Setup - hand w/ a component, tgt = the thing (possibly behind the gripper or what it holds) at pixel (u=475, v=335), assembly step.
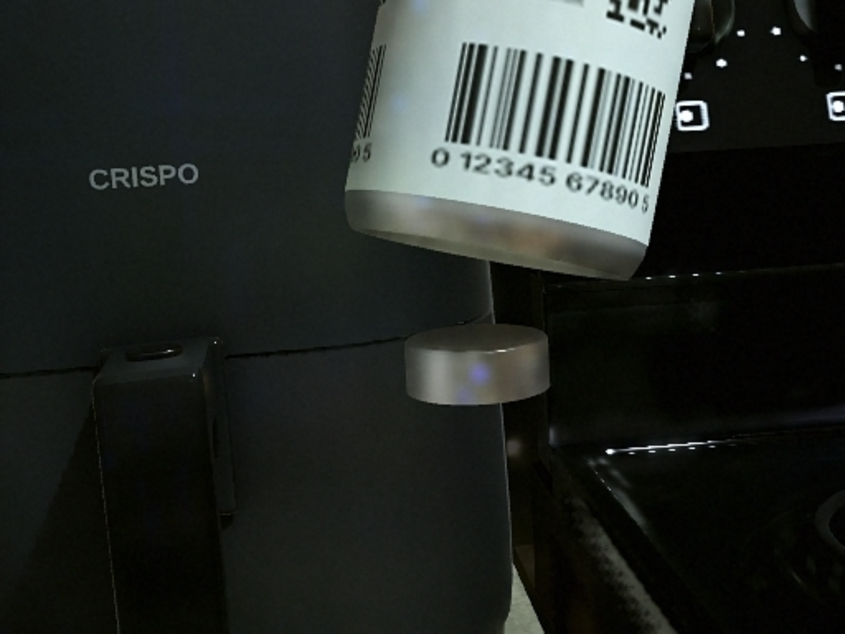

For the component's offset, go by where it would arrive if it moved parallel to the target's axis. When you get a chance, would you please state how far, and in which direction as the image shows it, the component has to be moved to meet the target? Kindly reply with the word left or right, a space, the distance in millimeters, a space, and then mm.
left 3.0 mm
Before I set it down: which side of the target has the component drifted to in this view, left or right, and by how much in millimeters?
Right, 3.0 millimeters
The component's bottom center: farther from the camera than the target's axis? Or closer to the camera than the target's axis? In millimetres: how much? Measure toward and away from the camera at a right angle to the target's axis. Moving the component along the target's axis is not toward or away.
5.3 mm closer
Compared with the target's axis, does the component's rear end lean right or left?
Right
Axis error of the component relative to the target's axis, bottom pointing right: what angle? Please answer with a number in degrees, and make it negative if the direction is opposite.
-13
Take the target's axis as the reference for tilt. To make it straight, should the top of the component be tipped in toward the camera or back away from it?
It should be tipped 9 degrees in toward the camera.
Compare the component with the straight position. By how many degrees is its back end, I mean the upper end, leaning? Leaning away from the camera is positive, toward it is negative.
+9°
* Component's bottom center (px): [488, 254]
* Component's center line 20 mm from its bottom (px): [509, 141]
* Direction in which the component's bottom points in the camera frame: [-0.18, 0.98, 0.02]
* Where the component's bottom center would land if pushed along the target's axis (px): [492, 340]
